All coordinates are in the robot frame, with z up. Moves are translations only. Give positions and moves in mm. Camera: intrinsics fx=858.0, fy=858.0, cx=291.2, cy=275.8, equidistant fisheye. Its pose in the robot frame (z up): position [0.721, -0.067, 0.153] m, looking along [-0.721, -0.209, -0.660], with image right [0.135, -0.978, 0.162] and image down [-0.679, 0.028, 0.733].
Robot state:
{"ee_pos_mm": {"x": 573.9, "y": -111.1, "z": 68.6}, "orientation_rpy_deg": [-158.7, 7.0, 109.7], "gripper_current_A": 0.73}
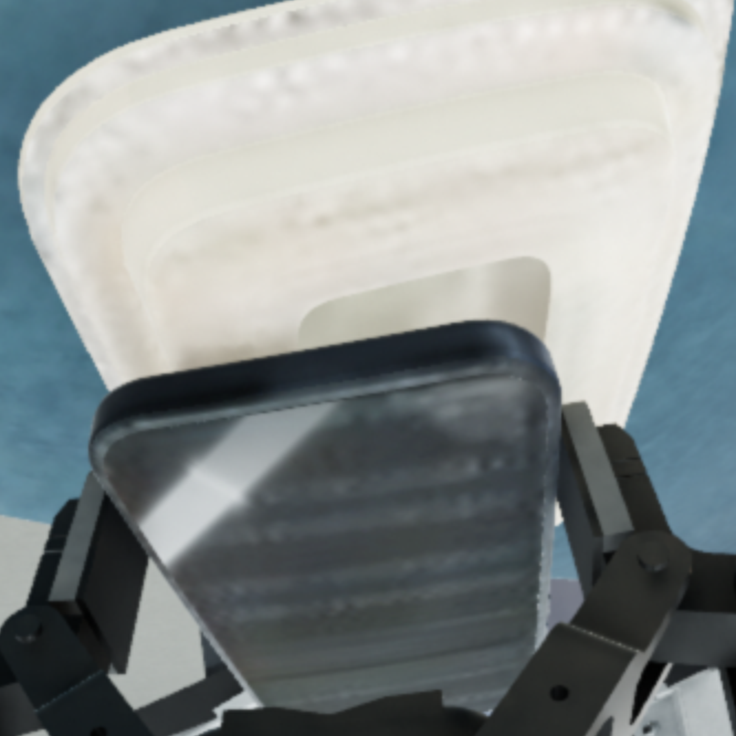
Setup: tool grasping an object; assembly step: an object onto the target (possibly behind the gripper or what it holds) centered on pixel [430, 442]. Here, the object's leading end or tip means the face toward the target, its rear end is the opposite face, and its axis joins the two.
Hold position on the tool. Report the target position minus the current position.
{"x": 0.0, "y": 0.0, "z": 0.0}
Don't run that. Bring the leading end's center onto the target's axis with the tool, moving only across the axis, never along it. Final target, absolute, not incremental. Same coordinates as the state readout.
{"x": 609.5, "y": -120.7, "z": 68.6}
